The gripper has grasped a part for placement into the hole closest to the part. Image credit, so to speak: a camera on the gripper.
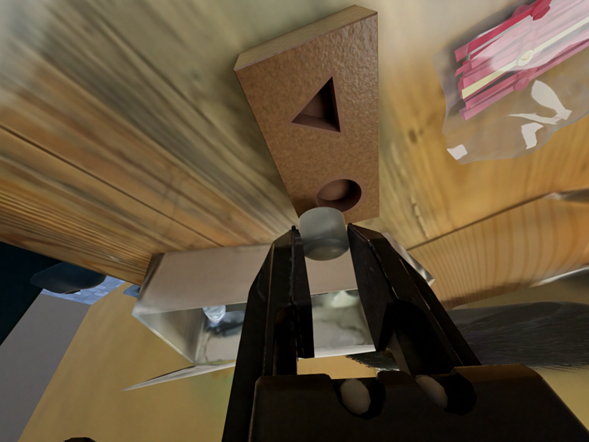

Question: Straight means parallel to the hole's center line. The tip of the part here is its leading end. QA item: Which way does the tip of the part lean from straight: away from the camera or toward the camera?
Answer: The tip leans 8° toward the camera.
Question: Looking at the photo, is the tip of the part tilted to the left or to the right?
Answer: To the right.
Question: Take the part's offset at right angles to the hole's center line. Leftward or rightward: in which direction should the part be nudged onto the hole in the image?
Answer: Rightward
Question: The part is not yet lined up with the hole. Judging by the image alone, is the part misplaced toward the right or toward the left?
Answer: Toward the left
